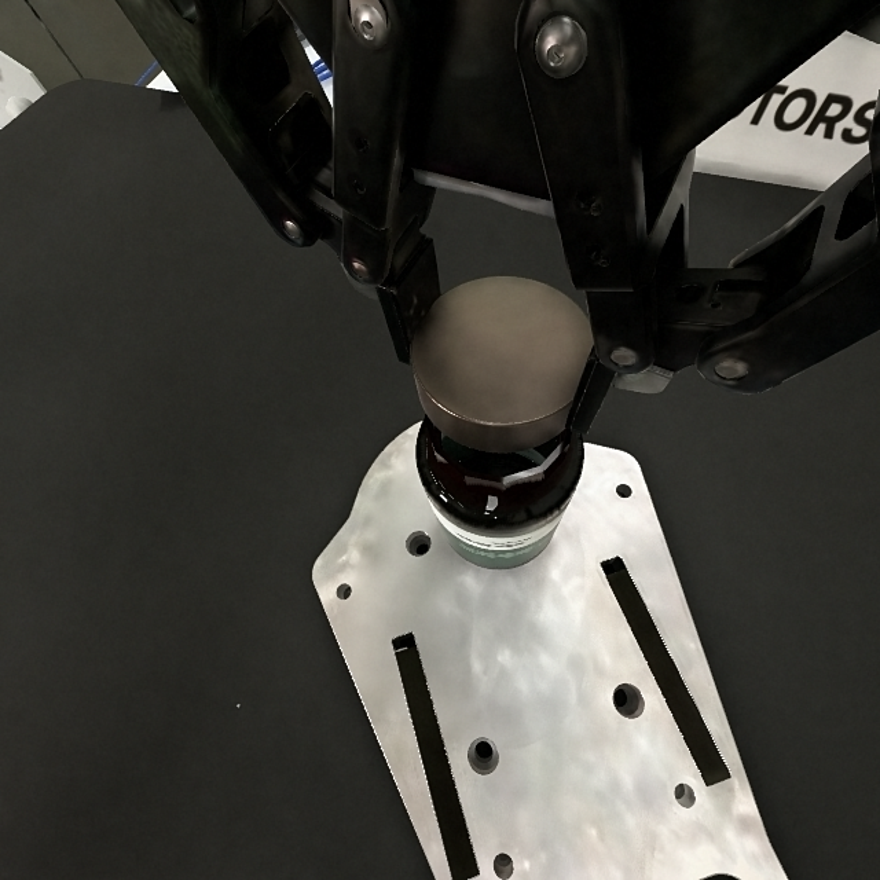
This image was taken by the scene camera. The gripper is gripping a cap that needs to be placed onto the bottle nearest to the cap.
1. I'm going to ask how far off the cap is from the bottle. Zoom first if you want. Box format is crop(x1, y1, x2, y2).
crop(350, 250, 640, 540)
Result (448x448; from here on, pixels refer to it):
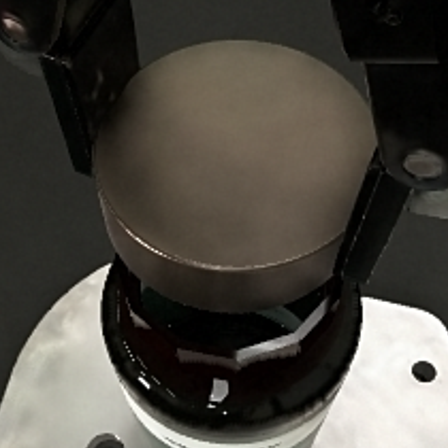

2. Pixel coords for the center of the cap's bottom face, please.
(231, 197)

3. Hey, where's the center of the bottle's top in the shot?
(229, 250)

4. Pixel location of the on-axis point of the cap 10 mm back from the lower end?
(233, 169)

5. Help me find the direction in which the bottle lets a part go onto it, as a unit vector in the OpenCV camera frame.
[0.11, 0.43, 0.90]

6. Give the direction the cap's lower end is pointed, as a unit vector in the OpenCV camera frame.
[0.07, 0.44, 0.90]

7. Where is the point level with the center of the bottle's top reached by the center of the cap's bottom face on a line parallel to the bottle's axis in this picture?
(231, 204)

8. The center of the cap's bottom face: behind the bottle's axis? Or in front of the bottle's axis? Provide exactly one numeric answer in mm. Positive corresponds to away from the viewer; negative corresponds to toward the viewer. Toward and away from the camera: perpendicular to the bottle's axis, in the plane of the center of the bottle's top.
11.3

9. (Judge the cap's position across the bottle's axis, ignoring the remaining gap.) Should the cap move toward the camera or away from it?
toward
